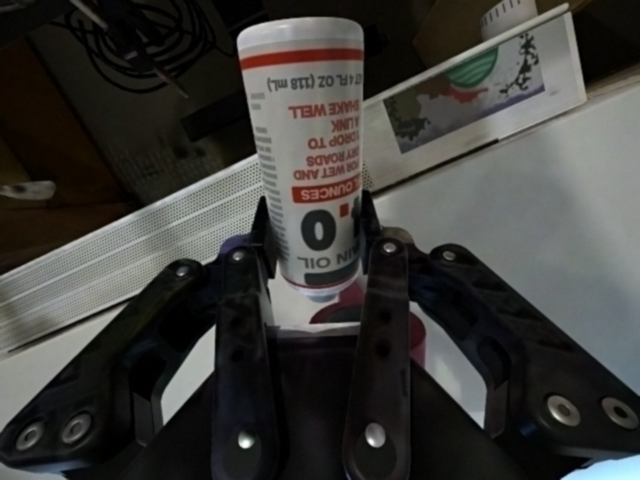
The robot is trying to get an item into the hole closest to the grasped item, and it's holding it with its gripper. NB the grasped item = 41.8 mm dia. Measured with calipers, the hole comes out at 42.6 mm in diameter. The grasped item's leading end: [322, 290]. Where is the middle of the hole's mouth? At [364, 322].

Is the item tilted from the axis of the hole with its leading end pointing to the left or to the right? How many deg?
left, 0.6 degrees
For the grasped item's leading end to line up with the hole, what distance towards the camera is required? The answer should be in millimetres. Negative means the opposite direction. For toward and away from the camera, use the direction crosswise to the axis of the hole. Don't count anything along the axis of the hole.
-5
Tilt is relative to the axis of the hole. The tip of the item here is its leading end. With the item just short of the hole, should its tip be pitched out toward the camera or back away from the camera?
Out toward the camera
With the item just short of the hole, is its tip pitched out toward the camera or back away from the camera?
Back away from the camera
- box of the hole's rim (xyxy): [328, 306, 402, 344]
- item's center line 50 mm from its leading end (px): [314, 209]
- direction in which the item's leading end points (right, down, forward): [0.07, 0.85, 0.52]
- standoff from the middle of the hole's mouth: 23 mm
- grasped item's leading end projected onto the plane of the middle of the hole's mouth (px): [324, 328]
